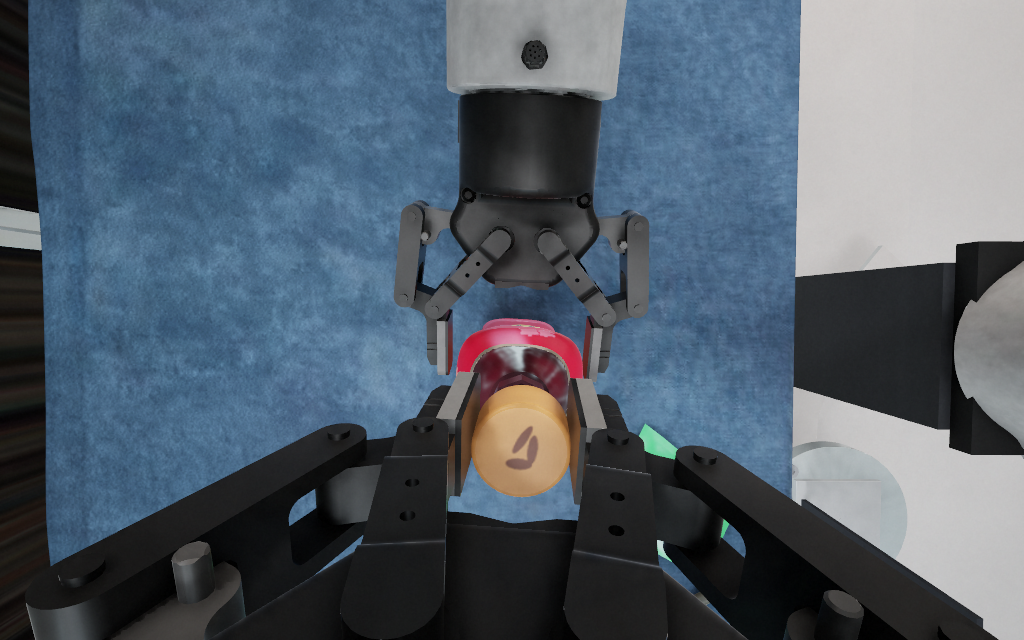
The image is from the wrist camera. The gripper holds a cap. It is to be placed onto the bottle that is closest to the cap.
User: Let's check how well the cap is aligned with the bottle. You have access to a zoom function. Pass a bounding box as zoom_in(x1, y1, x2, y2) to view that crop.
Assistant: zoom_in(460, 340, 620, 500)
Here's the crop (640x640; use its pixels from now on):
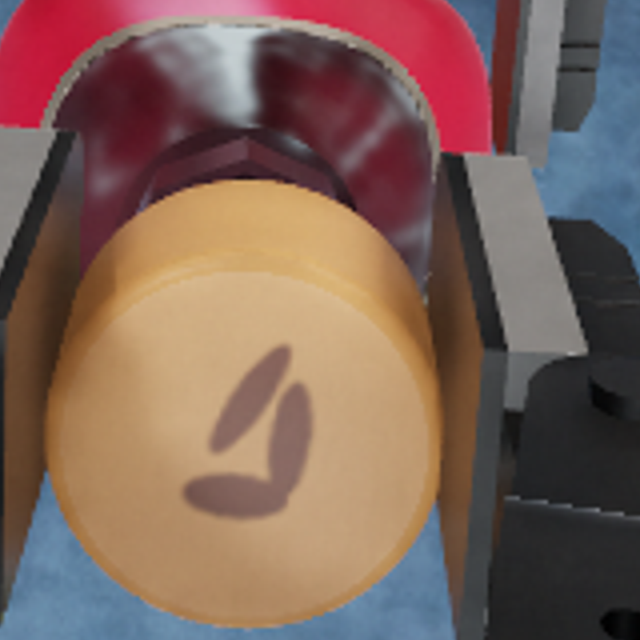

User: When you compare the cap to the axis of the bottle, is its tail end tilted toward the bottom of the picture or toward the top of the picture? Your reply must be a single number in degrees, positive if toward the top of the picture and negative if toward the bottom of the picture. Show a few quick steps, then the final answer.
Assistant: Leading end at (248, 355)
10 mm back along its center line: (246, 404)
If it were straight, that would be at (250, 389)
The difference has a component of 16.2 px toward the bottom of the picture
At about 12.79 px/mm, that's 16.2 / 12.79 = 1.3 mm
Its tail end leans asin(1.3 / 10) = 7° that way, so its leading end points toward the top of the picture
So: -7

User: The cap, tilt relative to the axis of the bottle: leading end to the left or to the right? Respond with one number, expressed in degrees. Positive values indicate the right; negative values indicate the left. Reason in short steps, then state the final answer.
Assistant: Leading end at (248, 355)
10 mm back along its center line: (246, 404)
If it were straight, that would be at (250, 389)
The difference has a component of 4.4 px to the left
At about 12.9 px/mm, that's 4.4 / 12.9 = 0.3 mm
Its tail end leans asin(0.3 / 10) = 2° that way, so its leading end points to the right
So: 2

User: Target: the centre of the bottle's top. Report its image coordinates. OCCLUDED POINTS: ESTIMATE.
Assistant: (240, 286)

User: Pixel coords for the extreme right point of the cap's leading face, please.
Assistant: (433, 358)

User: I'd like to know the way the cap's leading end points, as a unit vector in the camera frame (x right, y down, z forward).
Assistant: [0.04, -0.16, 0.99]

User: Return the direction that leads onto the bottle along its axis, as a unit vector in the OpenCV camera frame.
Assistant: [0.01, -0.03, 1.00]

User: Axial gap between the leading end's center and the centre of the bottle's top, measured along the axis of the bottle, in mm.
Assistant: Unclear when looking along the axis: probably 15 to 36 mm. A look from the side would settle it.

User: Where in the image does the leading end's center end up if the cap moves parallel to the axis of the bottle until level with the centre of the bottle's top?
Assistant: (244, 280)
